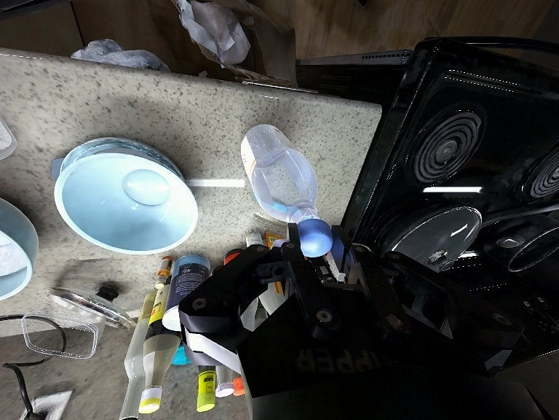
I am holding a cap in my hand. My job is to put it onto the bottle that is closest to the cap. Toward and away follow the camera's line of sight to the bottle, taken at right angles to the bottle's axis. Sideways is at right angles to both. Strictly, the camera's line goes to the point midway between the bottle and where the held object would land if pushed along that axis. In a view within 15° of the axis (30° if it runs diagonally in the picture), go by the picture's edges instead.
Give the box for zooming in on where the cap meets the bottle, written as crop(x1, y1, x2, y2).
crop(270, 190, 370, 290)
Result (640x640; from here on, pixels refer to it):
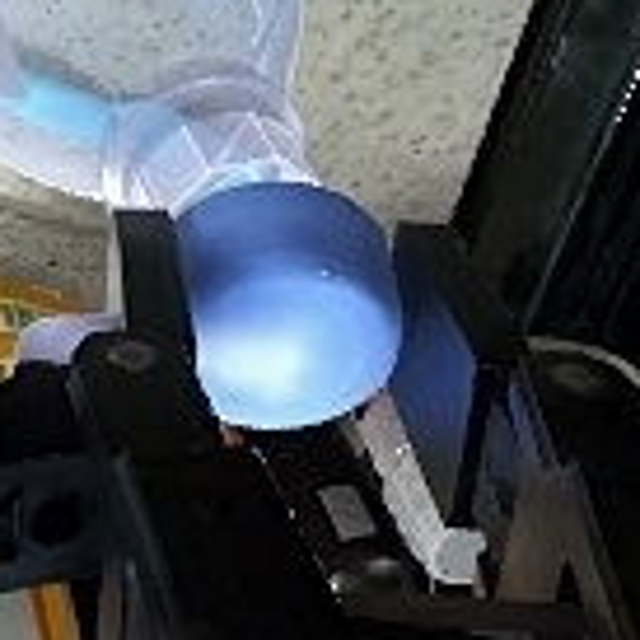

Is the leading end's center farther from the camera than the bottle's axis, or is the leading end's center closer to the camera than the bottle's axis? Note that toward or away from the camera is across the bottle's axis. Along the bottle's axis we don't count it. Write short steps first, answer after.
Leading end at (268, 271), bottle at (239, 230)
Gap along the axis ≈ 12.6 mm
Pushed straight on, it lands at (236, 214)
Its miss has a component of 15.5 px closer to the camera
Scale that way ≈ 5.02 px/mm
Offset = 15.5 / 5.02 = 3.1 mm
Answer: closer
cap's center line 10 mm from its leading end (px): (277, 324)
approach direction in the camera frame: [-0.24, -0.56, 0.80]
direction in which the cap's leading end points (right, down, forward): [0.02, -0.60, 0.80]
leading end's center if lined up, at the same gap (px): (271, 287)
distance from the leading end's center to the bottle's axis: 3.2 mm
